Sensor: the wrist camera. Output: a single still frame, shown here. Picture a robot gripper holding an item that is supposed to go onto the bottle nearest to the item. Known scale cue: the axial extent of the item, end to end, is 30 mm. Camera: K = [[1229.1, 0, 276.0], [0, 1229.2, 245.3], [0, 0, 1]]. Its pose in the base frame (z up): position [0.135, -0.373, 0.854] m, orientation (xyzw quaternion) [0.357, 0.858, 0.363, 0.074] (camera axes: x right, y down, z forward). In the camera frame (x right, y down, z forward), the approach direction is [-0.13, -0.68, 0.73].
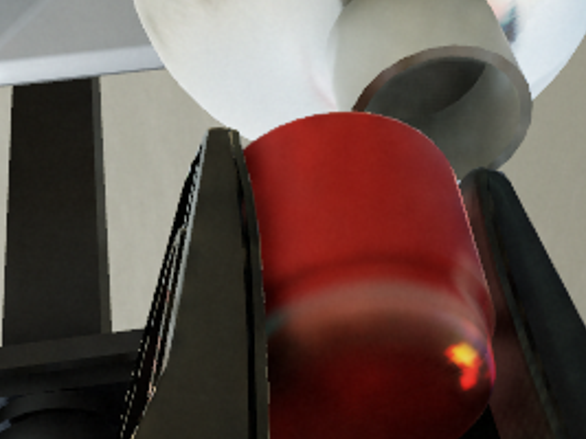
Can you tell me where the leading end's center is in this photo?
(332, 202)

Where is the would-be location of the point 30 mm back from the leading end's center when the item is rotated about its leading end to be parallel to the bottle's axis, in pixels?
(384, 404)

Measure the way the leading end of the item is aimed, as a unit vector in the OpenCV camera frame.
[-0.09, -0.69, 0.72]

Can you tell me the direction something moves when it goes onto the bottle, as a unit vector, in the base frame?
[0.00, 0.00, -1.00]

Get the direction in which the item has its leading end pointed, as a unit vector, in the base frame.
[-0.05, 0.02, -1.00]

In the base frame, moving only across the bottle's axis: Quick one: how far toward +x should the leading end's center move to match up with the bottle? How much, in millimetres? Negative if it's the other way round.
-12.7

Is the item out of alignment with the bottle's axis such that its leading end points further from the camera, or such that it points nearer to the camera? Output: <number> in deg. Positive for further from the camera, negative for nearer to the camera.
0

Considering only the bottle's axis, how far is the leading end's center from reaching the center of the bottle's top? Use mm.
8.3 mm

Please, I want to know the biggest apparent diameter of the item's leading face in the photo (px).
245 px

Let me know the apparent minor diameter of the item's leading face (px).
180 px

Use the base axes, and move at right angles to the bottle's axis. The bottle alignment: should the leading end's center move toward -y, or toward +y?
+y

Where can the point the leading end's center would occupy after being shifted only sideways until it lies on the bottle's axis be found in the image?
(456, 169)

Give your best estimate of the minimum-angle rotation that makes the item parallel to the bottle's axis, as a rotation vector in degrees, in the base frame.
[-1, -3, 0]

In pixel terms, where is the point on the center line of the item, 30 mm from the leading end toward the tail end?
(370, 409)

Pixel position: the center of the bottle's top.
(439, 125)

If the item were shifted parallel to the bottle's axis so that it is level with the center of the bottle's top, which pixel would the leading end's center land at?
(321, 156)
